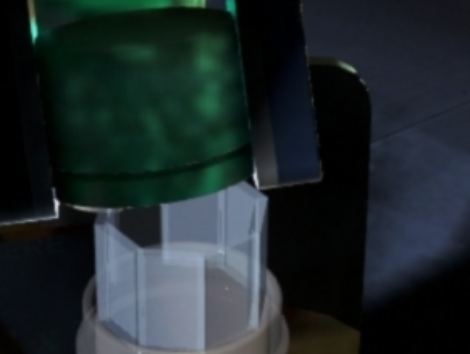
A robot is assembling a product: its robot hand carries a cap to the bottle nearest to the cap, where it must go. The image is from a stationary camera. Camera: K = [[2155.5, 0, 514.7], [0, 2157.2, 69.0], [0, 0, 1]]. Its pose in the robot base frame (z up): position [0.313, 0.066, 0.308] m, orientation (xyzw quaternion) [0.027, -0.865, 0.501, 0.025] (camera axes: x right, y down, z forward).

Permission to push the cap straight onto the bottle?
No. Tilt the cap's top 6 deg right and 17 deg to the near side, pivoting on its lower end. Shift the cap 3.0 mm right. Then push it straight on.

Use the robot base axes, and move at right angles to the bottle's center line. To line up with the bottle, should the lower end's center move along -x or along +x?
-x

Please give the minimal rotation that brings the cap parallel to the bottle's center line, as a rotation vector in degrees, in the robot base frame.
[-16, -9, 0]

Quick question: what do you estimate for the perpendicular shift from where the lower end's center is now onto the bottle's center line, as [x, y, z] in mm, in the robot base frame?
[-2.8, -1.4, 0.0]

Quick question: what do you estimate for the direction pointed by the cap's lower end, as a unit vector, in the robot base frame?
[-0.16, 0.27, -0.95]

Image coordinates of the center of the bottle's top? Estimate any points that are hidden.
[180, 210]

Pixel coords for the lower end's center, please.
[154, 175]

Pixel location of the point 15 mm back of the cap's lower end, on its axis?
[138, 50]

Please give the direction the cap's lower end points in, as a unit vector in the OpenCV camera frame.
[0.08, 0.97, 0.24]

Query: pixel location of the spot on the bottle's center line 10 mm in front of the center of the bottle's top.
[180, 139]

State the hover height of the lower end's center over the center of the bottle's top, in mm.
5.6 mm

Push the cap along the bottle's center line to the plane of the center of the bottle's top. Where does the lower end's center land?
[155, 215]
